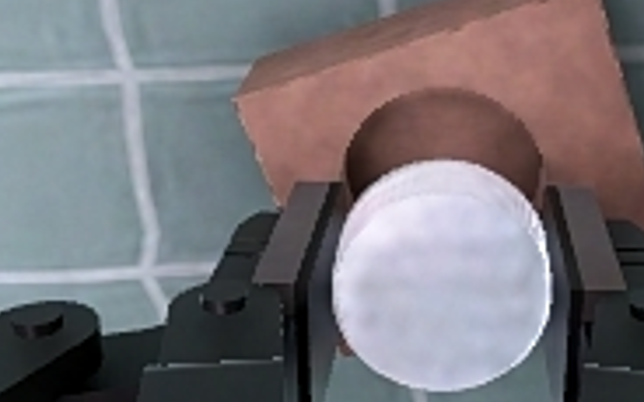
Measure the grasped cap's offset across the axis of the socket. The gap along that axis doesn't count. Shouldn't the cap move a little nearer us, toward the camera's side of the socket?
Yes
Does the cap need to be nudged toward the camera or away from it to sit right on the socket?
Toward it
